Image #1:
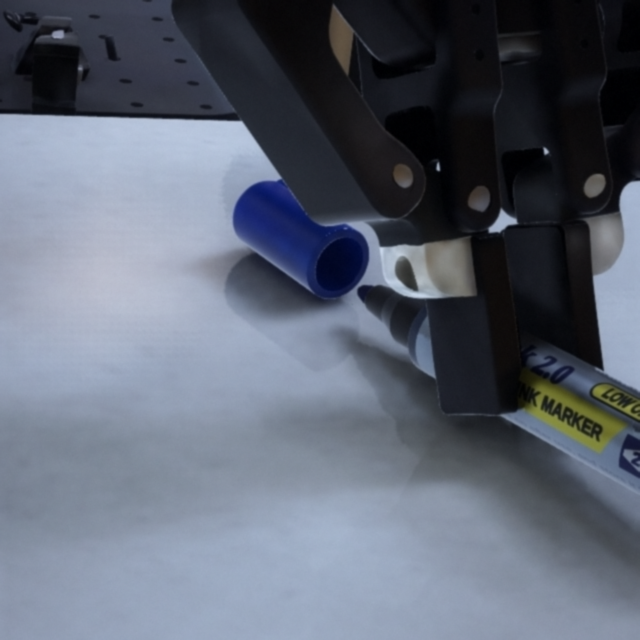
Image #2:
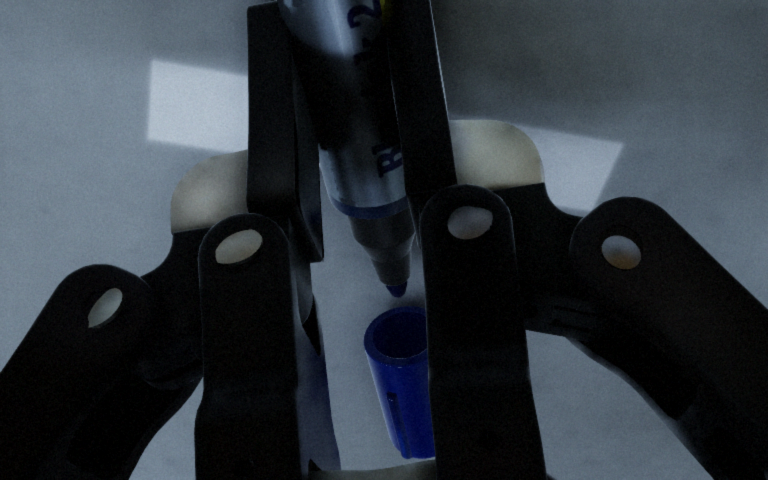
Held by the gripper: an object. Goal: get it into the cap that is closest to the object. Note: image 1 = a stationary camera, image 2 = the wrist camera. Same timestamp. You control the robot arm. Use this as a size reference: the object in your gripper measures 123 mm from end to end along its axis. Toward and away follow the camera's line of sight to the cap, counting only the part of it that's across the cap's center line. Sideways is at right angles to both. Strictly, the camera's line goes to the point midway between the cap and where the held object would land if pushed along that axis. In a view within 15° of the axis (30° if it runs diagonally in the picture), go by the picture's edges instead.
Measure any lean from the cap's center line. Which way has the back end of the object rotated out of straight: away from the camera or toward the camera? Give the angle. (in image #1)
Toward the camera, 3°

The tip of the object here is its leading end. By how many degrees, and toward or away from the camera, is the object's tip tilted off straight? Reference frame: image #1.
3 degrees, away from the camera.

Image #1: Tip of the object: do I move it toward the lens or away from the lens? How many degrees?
Toward the lens, 3°

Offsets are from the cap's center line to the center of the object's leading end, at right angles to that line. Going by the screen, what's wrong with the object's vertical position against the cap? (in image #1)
It's low

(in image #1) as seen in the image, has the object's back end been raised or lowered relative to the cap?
it's been raised.

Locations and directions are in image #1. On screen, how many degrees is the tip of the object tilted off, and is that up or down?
3°, down

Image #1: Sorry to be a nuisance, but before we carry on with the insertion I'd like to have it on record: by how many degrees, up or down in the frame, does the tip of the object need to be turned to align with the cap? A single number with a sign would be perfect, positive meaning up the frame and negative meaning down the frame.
+3°
